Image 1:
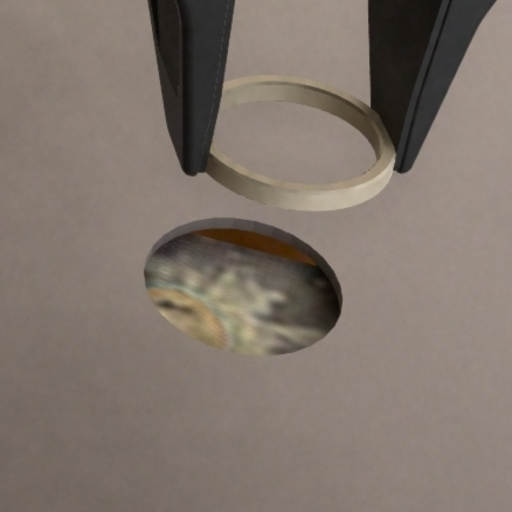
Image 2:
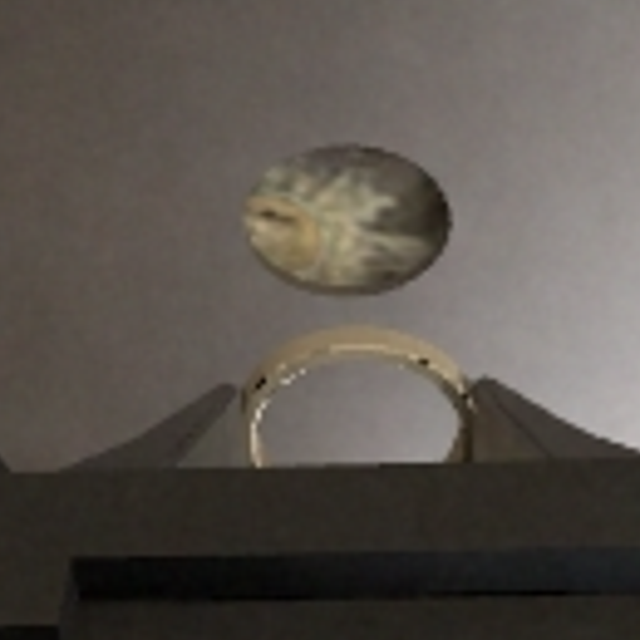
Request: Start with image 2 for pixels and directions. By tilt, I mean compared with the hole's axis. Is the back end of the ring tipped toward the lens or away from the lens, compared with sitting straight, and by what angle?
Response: Toward the lens, 6°
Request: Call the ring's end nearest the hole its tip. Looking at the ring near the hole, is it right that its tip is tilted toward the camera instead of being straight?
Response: No
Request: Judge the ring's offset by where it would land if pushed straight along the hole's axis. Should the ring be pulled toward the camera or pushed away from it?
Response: pulled
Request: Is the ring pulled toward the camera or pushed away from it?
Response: pushed
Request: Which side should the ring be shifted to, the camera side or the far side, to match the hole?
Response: The camera side, 2.7 mm.
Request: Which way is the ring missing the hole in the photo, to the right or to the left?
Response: It's missing it to the right.
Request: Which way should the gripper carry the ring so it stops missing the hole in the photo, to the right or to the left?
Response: It should carry it to the left.
